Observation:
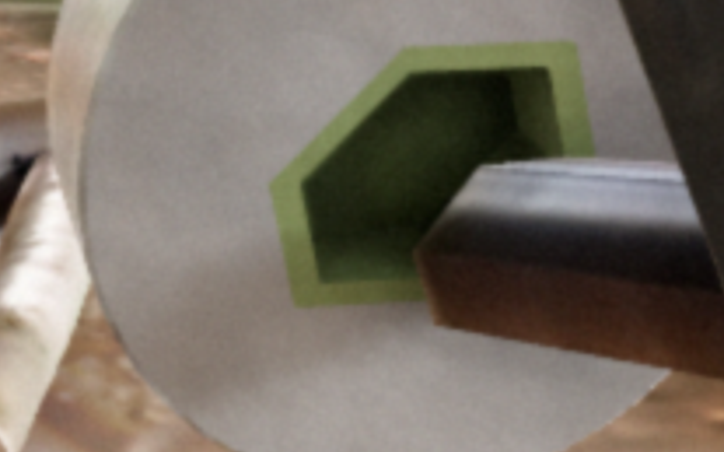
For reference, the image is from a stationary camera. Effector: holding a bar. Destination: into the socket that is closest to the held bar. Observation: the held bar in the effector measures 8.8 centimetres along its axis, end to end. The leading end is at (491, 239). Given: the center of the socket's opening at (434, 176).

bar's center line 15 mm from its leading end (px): (642, 254)
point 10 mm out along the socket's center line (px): (479, 225)
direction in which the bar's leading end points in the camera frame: [-0.36, -0.13, 0.92]
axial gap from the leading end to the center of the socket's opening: 2.5 mm
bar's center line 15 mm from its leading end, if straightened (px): (569, 323)
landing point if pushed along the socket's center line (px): (480, 227)
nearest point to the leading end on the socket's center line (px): (444, 188)

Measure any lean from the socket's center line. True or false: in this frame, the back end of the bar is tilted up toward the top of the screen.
True

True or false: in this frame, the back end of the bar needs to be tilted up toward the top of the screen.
False

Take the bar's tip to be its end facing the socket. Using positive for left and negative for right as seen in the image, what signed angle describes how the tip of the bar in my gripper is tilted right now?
16.8°

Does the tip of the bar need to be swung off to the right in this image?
Yes.

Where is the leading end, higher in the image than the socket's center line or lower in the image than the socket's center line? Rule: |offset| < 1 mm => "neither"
lower

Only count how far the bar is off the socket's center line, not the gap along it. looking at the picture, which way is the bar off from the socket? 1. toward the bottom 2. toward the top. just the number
1
